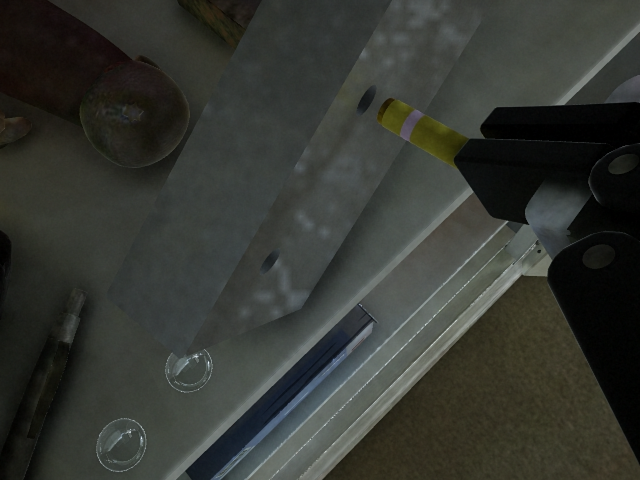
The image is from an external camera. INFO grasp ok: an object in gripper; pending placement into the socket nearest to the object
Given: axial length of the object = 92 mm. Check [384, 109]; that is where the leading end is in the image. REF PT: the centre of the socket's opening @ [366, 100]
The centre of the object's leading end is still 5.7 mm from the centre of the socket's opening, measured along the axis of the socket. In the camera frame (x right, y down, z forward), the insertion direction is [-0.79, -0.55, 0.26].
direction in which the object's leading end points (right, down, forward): [-0.76, -0.54, 0.36]

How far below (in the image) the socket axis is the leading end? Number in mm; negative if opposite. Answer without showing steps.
0
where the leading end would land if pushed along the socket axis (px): [367, 99]
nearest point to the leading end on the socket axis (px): [383, 110]
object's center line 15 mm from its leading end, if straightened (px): [430, 137]
